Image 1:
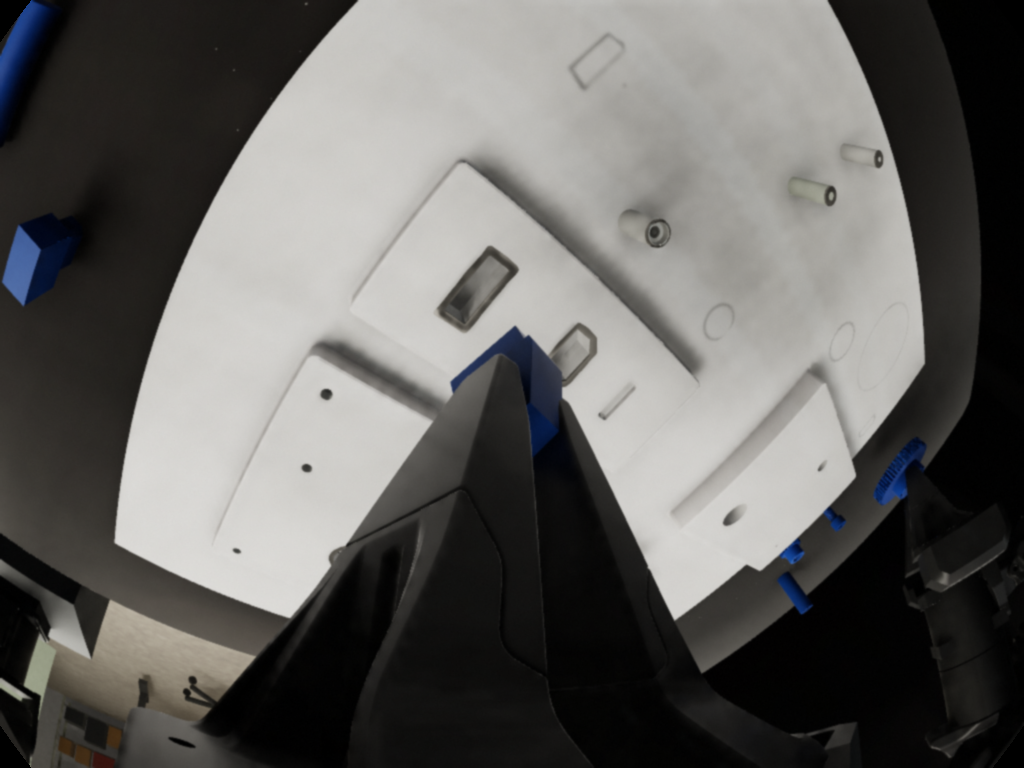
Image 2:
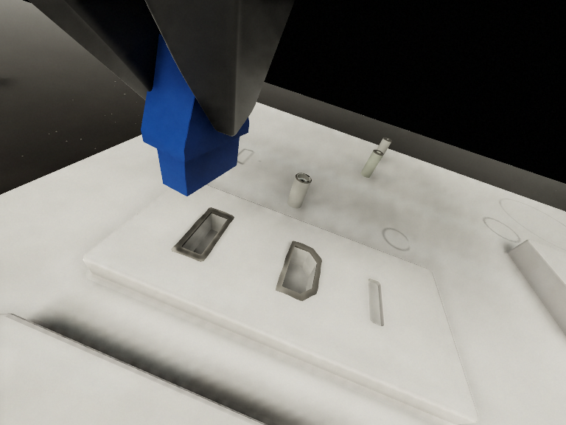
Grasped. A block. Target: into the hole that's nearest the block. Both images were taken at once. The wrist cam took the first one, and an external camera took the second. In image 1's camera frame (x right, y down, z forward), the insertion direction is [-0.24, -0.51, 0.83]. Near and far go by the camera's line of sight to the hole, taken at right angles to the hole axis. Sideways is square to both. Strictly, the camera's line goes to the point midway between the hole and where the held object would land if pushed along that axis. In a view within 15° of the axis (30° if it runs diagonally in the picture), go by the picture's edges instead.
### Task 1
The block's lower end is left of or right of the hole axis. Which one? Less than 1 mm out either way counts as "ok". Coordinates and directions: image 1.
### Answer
Left

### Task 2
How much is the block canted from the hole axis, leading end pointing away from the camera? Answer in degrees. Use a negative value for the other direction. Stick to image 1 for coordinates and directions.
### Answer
1

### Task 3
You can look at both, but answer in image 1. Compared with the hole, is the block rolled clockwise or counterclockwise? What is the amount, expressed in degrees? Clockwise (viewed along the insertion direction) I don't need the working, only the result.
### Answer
Clockwise, 10 degrees

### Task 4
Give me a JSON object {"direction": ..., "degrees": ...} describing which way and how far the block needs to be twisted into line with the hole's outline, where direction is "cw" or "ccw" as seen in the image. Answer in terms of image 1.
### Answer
{"direction": "ccw", "degrees": 10}

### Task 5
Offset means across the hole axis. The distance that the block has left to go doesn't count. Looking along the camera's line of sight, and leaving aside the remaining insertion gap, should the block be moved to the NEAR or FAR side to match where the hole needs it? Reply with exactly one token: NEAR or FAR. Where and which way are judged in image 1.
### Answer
NEAR

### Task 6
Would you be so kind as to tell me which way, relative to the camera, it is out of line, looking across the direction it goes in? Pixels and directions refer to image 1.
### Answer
Away from the camera

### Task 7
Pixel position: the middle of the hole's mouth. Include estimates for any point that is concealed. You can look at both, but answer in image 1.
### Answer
(476,290)

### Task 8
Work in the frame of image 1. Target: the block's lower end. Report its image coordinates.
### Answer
(492,364)

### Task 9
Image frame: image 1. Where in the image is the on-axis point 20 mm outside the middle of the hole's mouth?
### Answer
(491,317)

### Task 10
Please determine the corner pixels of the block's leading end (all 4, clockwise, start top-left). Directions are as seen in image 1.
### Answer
(449,381), (515,325), (534,346), (470,400)

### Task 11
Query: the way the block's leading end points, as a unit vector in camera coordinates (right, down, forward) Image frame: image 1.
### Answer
[-0.24, -0.50, 0.84]

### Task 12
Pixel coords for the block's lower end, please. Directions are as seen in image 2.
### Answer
(204,173)

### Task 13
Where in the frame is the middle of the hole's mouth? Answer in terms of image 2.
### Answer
(206,231)

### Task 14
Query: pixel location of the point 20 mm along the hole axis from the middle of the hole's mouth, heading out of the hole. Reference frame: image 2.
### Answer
(206,187)

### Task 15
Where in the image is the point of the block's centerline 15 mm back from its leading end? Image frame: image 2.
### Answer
(203,111)

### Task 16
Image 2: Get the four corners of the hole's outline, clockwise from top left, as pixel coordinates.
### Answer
(211,211), (228,218), (201,255), (180,246)

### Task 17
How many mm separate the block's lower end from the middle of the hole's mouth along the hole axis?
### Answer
29.8 mm

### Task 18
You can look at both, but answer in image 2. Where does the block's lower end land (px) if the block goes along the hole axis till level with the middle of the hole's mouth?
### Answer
(204,246)

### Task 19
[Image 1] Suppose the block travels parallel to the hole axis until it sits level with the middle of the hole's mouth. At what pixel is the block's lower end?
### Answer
(470,313)

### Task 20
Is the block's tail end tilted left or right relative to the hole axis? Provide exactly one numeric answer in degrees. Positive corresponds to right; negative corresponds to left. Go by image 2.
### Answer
0

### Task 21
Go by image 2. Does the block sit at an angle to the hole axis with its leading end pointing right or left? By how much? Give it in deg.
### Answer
0 degrees
